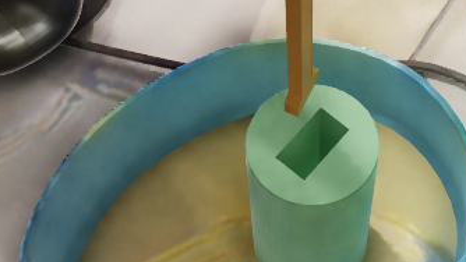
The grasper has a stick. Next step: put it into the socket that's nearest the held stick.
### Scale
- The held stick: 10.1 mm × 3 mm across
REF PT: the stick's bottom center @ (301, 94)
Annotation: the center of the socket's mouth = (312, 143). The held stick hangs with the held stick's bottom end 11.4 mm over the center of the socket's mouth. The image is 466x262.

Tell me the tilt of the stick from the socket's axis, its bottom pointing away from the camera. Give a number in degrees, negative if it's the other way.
0

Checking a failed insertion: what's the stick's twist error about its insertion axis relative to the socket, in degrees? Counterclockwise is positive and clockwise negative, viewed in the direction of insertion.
15°

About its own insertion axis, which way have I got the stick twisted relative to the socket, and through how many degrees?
Counterclockwise, through 15 degrees.

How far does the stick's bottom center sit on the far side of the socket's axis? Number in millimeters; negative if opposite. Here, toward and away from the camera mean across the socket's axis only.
5.5

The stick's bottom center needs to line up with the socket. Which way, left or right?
right

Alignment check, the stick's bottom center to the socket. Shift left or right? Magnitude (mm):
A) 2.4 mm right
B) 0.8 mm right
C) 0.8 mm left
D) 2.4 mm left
A
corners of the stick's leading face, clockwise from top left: (305, 71), (318, 76), (297, 117), (284, 111)
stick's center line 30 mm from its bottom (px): (300, 17)
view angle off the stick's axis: 27°
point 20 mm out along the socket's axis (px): (313, 100)
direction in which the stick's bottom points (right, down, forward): [-0.03, 0.44, 0.90]
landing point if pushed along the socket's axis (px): (301, 118)
